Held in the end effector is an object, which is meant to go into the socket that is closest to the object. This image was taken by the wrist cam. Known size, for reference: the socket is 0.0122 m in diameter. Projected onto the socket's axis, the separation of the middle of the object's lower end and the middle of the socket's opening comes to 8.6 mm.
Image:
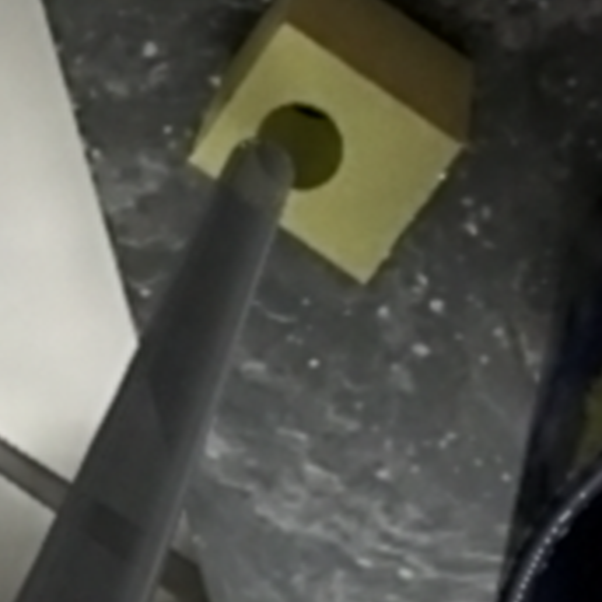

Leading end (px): (258, 172)
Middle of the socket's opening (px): (299, 146)
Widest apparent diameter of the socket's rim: 91 px
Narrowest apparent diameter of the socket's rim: 86 px
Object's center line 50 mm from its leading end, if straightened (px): (207, 325)
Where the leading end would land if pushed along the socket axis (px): (266, 150)
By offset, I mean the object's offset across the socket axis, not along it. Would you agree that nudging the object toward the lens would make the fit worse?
No
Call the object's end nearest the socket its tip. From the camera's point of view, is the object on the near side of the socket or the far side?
The far side.
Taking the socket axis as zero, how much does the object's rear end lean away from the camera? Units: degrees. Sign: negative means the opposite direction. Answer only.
-7.4
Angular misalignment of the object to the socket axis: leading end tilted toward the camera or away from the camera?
Away
